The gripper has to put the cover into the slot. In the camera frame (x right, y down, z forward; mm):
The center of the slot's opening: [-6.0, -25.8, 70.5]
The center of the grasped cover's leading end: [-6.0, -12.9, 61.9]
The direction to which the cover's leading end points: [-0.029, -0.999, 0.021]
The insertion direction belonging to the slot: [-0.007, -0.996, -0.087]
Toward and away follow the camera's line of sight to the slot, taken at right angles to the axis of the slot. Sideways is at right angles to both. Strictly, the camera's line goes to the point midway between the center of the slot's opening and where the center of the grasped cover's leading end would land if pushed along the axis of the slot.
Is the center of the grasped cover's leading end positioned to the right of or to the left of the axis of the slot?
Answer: left

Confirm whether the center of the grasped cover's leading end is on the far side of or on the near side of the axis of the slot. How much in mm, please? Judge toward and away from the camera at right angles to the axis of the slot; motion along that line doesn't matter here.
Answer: near side, 9.6 mm

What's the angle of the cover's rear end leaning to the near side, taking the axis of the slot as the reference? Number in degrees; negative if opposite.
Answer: 6

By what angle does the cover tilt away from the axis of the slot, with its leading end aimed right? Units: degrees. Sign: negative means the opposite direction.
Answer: -1
